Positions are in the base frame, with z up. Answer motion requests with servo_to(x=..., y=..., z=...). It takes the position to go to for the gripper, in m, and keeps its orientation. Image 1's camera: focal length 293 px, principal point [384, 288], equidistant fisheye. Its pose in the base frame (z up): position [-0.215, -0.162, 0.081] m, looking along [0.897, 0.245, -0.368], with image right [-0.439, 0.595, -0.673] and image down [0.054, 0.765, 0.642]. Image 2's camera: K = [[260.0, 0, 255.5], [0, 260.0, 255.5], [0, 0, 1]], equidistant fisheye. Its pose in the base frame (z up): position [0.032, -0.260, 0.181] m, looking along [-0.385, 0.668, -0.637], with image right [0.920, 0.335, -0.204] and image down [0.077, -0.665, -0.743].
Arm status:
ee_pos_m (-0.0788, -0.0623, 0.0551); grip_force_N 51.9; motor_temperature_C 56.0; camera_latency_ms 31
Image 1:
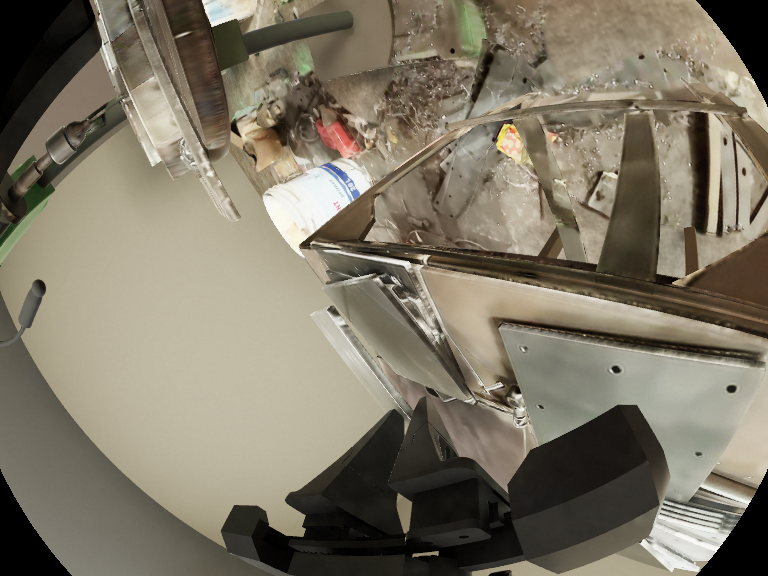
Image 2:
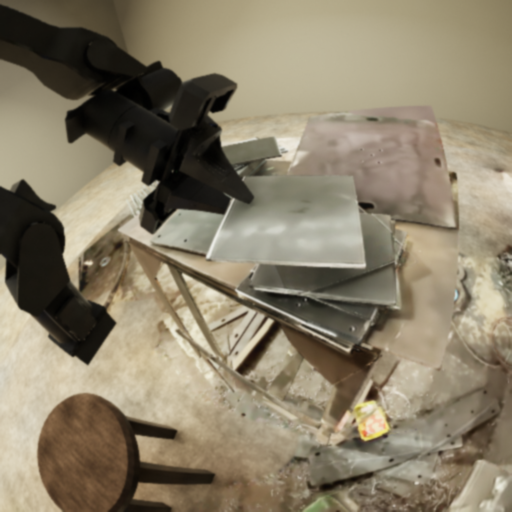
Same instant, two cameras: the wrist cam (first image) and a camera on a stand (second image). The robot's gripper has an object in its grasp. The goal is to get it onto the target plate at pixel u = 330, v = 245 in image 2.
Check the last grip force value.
51.9 N
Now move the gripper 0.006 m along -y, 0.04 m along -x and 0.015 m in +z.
servo_to(x=-0.1188, y=-0.0683, z=0.0701)
